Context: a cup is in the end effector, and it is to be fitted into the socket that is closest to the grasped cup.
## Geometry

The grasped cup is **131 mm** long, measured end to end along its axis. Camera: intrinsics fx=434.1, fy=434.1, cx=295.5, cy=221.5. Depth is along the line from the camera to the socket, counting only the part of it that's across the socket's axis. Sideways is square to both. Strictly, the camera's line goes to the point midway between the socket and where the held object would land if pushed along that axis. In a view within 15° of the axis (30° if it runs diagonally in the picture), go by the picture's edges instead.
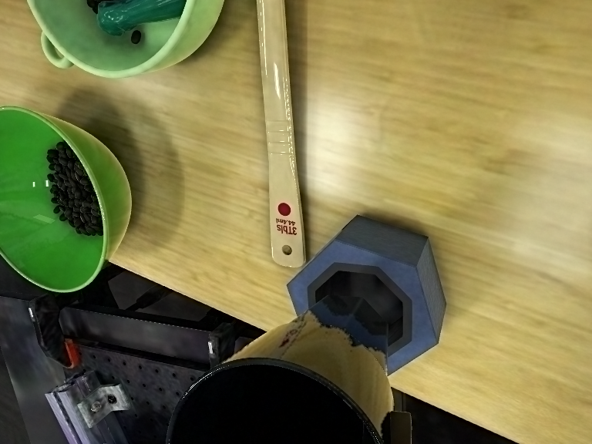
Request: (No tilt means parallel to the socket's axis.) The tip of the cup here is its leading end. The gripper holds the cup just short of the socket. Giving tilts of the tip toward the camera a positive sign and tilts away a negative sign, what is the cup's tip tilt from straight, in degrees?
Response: -15°

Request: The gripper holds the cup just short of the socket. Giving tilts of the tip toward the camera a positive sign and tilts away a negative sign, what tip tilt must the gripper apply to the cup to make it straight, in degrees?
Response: +15°
